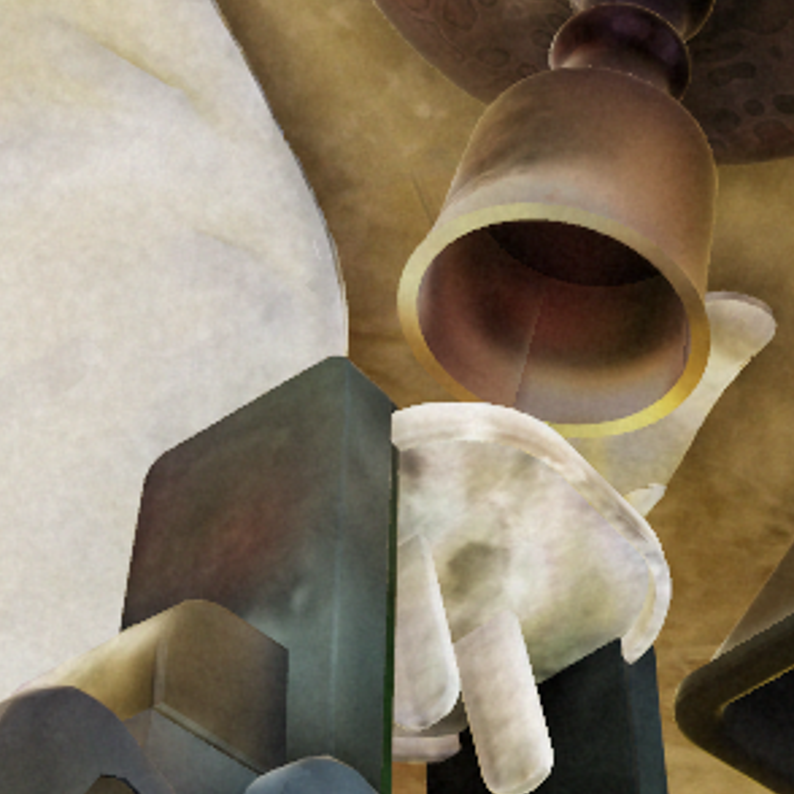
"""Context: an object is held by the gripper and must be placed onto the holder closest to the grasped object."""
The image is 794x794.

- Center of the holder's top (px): (552, 328)
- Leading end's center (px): (436, 583)
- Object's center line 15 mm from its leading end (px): (468, 717)
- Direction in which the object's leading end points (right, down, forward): [-0.16, -0.72, 0.67]
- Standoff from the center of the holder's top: 28.5 mm
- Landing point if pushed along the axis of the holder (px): (504, 354)

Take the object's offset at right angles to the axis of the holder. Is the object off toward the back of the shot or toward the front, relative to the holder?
Toward the back

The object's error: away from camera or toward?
Away from the camera.

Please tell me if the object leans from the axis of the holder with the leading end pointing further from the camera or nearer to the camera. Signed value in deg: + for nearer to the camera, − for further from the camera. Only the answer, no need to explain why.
-11

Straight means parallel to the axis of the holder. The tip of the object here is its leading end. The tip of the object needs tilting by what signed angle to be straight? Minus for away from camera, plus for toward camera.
+11°

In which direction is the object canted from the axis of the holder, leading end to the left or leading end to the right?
Left

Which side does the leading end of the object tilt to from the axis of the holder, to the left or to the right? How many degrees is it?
Left, 21°
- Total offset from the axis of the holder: 6.3 mm
